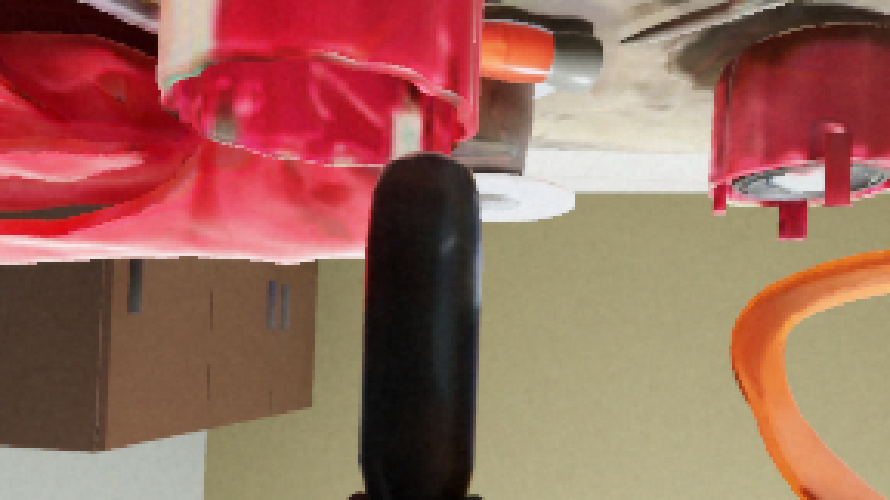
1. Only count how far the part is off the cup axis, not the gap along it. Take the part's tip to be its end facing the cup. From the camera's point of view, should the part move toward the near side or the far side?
Toward the near side.
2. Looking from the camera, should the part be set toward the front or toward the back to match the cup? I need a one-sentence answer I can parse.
It should be set toward the front.
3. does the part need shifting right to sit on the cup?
no
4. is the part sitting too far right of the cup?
yes
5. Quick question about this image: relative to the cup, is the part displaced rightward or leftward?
It's displaced rightward.
